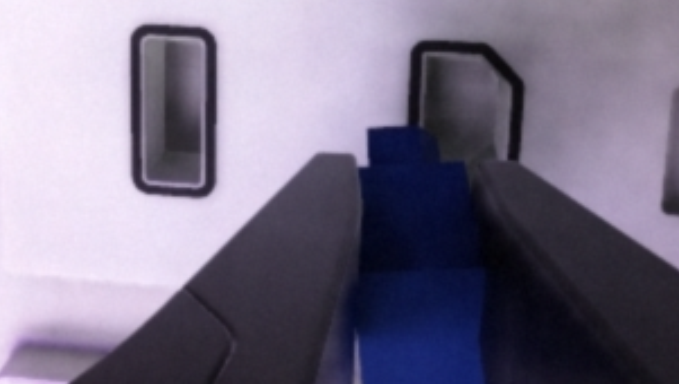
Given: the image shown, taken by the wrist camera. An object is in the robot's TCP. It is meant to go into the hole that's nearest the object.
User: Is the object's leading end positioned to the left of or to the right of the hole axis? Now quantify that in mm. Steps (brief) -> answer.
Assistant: Leading end at [405, 184], hole at [463, 129]
Gap along the axis ≈ 9.5 mm
Pushed straight in, it lands at [405, 154]
Its miss has a component of 60.3 px left
Scale that way ≈ 8.02 px/mm
Offset = 60.3 / 8.02 = 7.5 mm
=> 7.5 mm left
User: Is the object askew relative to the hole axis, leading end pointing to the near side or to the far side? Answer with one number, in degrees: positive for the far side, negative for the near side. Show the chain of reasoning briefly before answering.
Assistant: Leading end at [405, 184]
20 mm back along its center line: [417, 308]
If it were straight, that would be at [404, 263]
The difference has a component of 48.5 px to the far side
At about 9.29 px/mm, that's 48.5 / 9.29 = 5.2 mm
Its rear end leans asin(5.2 / 20) = 15° that way, so its leading end points to the near side
=> -15
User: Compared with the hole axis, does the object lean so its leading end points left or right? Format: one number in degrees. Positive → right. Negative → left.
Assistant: -3
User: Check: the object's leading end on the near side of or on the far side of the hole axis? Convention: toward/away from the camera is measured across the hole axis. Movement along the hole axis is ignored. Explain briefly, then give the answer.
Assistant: Leading end at [405, 184], hole at [463, 129]
Gap along the axis ≈ 9.5 mm
Pushed straight in, it lands at [405, 154]
Its miss has a component of 22.7 px to the far side
Scale that way ≈ 7.54 px/mm
Offset = 22.7 / 7.54 = 3.0 mm
=> Far side
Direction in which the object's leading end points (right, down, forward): [0.06, -0.44, 0.89]
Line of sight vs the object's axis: 38°
